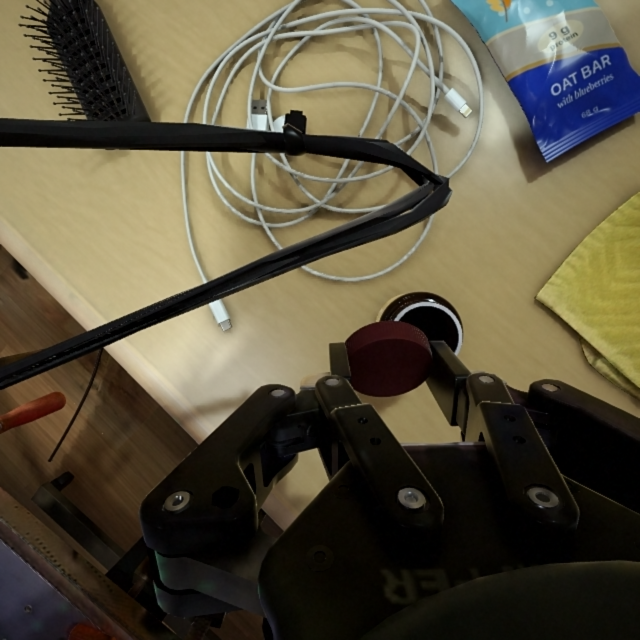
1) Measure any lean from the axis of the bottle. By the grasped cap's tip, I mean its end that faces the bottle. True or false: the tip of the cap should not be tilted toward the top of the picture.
True
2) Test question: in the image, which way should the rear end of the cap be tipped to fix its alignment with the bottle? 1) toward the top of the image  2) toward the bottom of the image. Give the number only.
1
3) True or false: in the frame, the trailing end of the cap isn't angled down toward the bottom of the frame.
False
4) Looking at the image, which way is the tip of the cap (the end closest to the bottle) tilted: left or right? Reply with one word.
left
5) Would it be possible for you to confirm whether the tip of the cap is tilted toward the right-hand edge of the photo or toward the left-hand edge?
It is tilted toward the left-hand edge.
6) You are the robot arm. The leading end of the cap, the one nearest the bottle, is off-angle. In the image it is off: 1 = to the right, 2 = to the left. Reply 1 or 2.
2
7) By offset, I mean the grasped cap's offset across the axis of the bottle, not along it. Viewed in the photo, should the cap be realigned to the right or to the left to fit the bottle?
Right
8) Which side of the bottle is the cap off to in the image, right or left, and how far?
Left, 20.7 mm
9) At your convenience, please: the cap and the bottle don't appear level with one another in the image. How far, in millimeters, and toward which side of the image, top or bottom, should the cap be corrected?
Toward the top, 6.3 mm
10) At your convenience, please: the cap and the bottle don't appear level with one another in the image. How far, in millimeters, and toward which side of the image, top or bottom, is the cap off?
Toward the bottom, 6.3 mm
